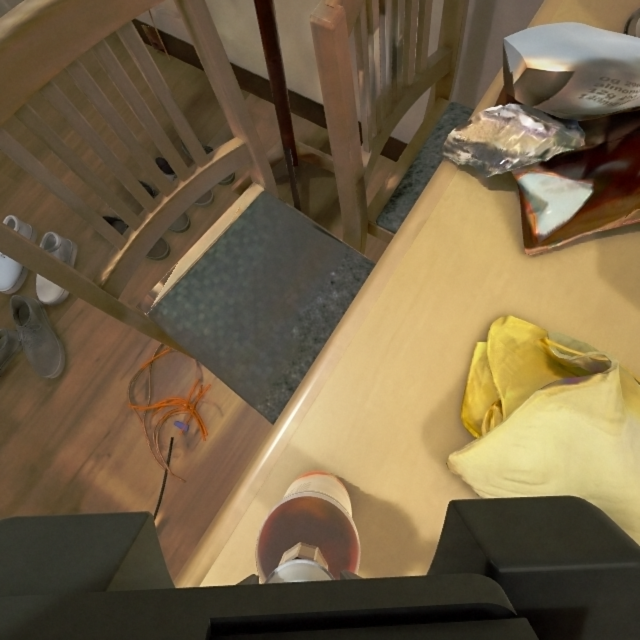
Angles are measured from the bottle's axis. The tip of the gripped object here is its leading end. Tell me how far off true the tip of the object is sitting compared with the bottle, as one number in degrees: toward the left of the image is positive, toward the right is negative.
5°
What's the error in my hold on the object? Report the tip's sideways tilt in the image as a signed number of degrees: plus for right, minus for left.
-5°
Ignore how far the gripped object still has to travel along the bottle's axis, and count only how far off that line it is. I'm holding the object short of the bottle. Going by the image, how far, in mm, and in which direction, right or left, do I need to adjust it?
2 mm, left
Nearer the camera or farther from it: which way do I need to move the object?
Farther from it.
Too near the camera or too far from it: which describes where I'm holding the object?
Too near the camera.
